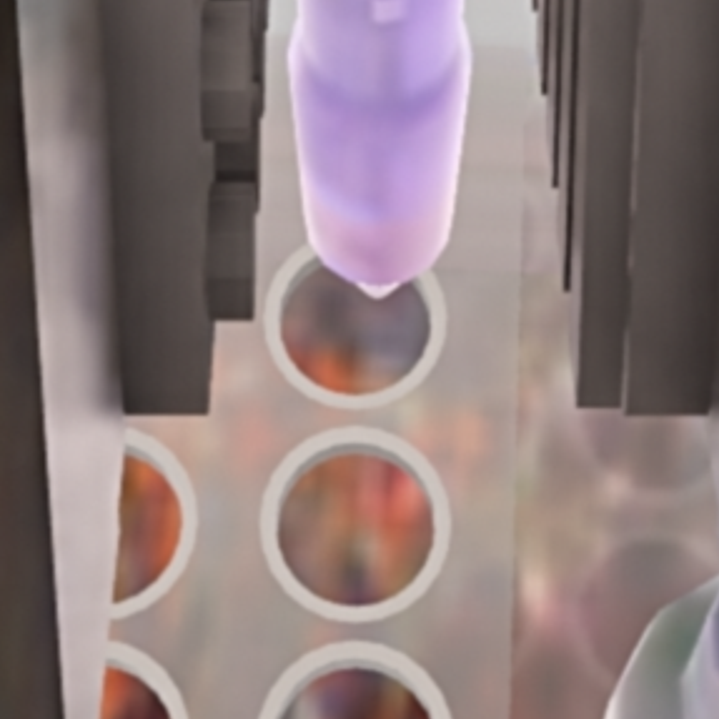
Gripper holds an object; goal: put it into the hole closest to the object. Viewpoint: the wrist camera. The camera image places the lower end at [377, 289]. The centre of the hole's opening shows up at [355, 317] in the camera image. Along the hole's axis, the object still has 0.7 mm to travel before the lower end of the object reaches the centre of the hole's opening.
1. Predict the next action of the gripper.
It's lined up and straight, so guide it straight in.
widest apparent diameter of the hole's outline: 153 px
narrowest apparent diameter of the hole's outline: 149 px
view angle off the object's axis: 19°
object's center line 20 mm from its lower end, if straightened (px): [375, 187]
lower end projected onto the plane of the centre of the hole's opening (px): [377, 292]
